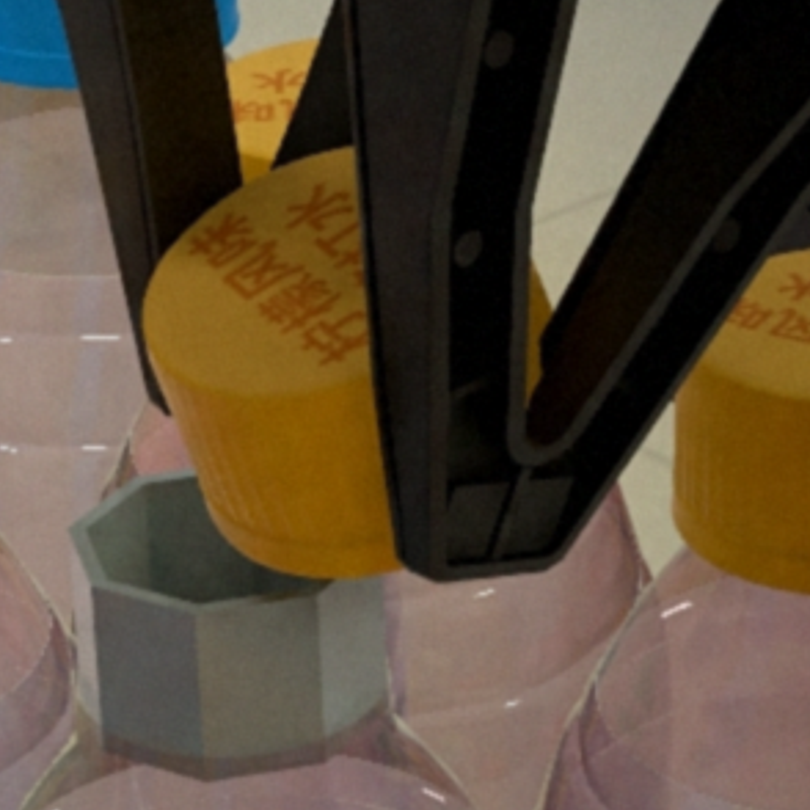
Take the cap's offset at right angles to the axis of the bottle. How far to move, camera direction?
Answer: 5 mm away from the camera.
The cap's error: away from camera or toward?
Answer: Toward the camera.
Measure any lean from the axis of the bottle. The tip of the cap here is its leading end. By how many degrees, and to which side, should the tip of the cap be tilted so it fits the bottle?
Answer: 15° to the left
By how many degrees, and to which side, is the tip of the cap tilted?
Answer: 15° to the right
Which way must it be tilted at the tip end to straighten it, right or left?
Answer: left
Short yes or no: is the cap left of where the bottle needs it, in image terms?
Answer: No
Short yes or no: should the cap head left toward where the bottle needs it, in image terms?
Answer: Yes
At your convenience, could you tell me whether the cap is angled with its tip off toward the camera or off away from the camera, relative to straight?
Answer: Away
